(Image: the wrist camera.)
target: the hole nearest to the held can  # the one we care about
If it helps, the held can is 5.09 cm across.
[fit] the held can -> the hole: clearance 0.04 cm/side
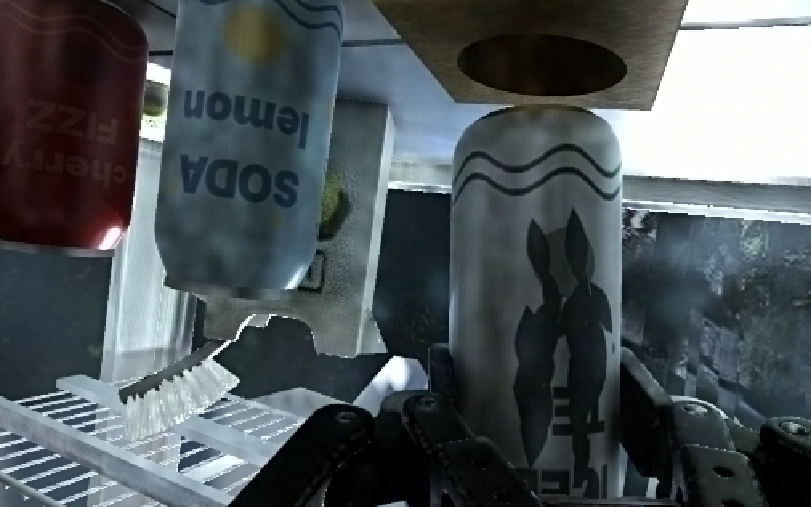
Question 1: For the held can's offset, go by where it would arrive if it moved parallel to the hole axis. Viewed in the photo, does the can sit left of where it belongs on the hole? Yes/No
No

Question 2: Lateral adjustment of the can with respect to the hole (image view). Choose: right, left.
Left

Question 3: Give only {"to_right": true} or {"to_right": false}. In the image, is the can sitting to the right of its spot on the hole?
{"to_right": true}

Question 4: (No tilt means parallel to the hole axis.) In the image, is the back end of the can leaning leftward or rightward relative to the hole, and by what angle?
Rightward, 7°

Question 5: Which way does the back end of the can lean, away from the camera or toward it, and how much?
Toward the camera, 3 degrees.

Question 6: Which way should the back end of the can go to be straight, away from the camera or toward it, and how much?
Away from the camera, 3 degrees.
